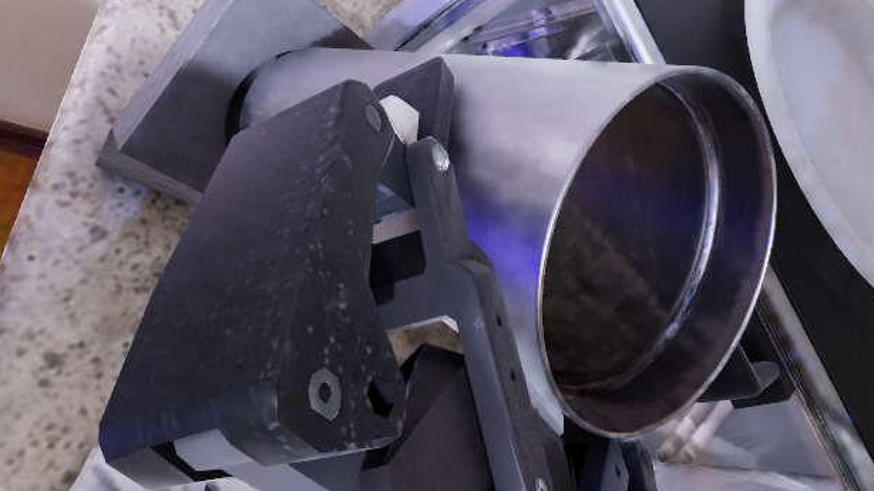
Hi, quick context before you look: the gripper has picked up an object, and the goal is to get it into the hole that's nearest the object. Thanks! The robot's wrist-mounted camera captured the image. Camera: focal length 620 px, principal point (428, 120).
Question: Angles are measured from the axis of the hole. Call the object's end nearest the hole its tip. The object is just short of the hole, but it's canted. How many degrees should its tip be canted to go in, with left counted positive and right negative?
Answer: -4°
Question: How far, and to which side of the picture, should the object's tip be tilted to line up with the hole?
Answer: 4° to the right
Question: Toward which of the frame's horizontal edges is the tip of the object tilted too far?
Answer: Toward the bottom edge
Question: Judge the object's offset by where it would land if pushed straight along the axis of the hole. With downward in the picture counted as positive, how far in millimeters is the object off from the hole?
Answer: -3 mm
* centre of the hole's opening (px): (302, 125)
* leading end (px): (314, 124)
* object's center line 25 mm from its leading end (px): (338, 132)
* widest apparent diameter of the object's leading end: 153 px
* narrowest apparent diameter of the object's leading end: 140 px
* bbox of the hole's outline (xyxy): [224, 49, 371, 196]
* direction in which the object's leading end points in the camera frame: [-0.55, -0.14, 0.82]
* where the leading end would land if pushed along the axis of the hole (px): (306, 117)
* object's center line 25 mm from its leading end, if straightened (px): (335, 140)
